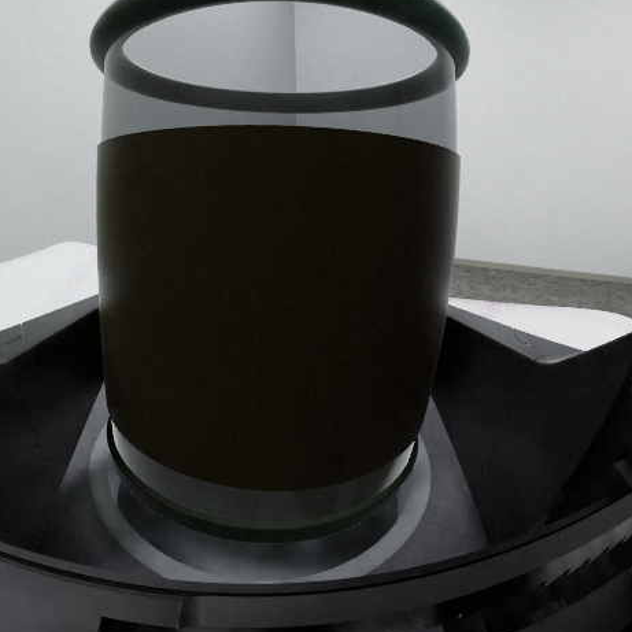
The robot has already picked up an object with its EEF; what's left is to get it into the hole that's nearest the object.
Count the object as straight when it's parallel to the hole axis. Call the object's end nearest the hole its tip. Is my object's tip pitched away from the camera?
No.
